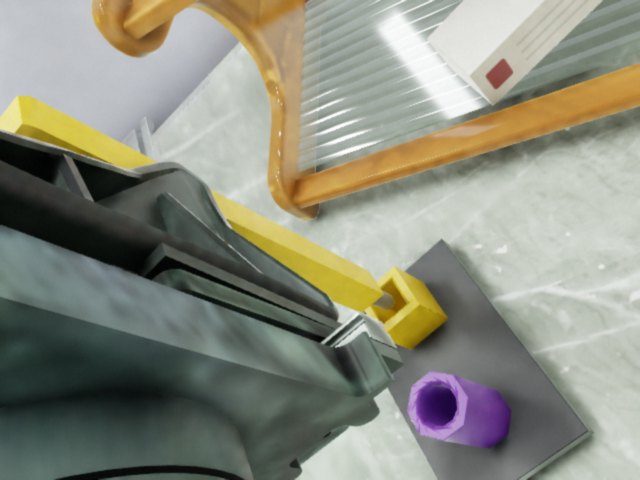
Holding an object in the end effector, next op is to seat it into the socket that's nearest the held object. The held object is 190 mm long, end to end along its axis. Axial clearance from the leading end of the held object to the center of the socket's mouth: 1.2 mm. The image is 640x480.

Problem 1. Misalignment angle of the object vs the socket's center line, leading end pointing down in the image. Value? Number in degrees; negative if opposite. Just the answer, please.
0
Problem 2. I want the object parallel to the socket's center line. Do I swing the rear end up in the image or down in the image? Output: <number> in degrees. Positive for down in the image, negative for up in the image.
0
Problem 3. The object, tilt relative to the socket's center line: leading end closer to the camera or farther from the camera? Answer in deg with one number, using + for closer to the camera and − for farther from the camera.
-2
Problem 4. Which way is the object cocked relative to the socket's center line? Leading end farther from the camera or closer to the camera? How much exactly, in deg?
farther, 2°
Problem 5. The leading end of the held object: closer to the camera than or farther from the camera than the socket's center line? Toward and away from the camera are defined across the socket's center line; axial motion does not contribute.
closer
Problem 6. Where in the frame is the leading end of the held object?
(389,303)
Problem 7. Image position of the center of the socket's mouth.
(387,301)
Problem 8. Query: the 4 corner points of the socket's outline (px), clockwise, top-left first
(367,299), (391,278), (408,303), (382,325)
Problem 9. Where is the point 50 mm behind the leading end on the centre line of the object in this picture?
(331,276)
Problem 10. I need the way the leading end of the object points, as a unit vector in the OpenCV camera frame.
[0.58, 0.31, 0.75]
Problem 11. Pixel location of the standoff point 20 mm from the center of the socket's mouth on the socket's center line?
(364,290)
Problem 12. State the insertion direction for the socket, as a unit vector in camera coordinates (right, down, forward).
[0.61, 0.32, 0.73]
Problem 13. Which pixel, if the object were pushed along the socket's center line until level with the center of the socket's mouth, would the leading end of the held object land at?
(390,303)
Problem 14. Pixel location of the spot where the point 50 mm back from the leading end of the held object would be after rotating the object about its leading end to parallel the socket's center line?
(328,274)
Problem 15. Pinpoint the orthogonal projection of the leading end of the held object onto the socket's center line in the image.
(385,300)
